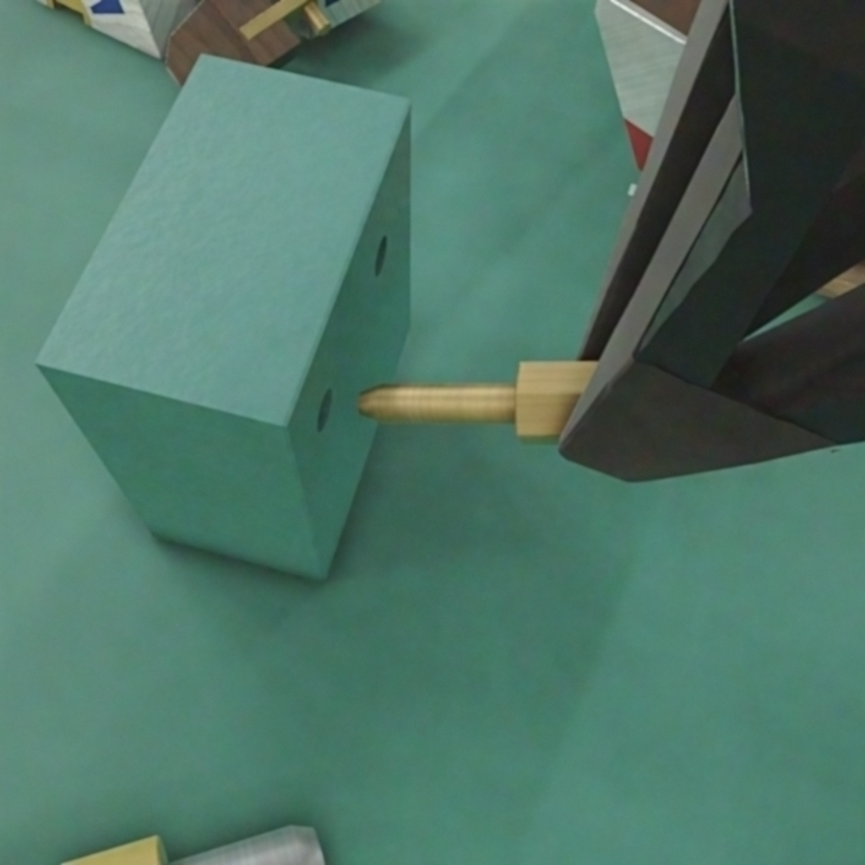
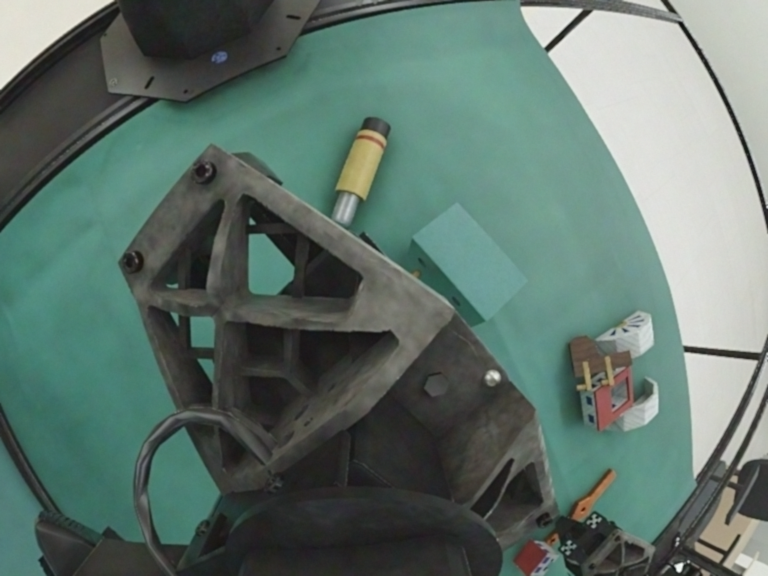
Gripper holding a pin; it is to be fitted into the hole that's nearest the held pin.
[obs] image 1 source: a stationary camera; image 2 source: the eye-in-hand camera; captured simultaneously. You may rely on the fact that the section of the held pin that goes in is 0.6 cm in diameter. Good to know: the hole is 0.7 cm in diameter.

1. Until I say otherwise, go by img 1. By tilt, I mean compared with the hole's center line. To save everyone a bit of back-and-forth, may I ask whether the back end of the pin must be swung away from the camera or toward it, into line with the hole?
Away

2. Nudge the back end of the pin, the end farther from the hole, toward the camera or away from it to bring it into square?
Away from it

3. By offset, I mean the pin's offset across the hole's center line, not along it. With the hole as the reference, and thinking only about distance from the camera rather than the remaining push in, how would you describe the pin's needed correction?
Closer to the camera

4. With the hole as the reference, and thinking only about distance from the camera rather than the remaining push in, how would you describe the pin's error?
Further from the camera than the target

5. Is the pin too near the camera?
No

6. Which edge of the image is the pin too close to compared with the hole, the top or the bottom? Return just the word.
top

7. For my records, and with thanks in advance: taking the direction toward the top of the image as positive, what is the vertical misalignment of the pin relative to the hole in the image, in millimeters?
+2.3 mm

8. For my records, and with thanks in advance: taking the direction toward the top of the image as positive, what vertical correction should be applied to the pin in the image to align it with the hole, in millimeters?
-2.3 mm

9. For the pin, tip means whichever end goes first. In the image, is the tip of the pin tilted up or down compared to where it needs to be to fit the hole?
down

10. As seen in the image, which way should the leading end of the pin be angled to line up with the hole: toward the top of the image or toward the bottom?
top
